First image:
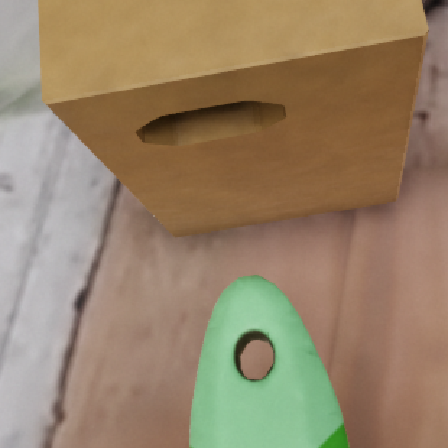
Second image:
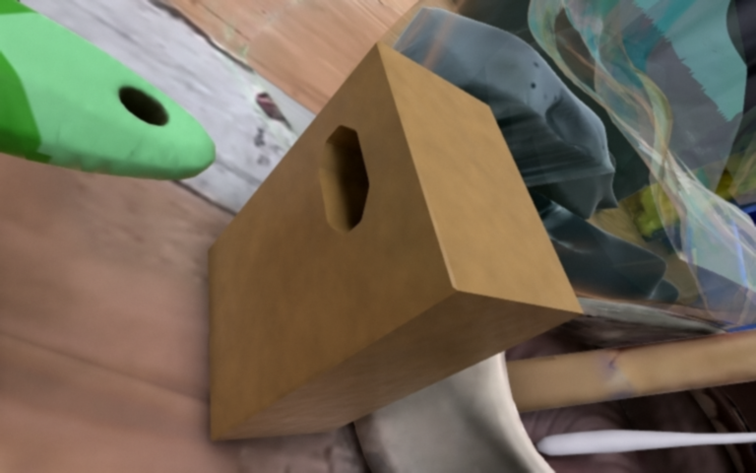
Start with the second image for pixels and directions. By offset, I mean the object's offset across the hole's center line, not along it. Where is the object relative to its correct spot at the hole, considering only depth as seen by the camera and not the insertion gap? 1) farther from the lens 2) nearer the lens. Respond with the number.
1
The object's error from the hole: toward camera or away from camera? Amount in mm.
Away from camera, 1 mm.
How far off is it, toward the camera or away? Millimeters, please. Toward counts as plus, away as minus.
-1 mm
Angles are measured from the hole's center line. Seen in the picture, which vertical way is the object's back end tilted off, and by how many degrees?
Up, 6°
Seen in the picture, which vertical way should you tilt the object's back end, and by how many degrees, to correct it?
Down, 6°
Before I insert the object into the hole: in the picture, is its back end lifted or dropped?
Lifted
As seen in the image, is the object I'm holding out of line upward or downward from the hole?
downward
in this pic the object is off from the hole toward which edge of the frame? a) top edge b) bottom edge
b
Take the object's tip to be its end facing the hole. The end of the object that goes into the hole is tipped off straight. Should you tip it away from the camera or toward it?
toward
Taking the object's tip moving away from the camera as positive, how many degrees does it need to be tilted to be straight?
-6°
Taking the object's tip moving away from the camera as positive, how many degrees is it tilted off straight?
6°
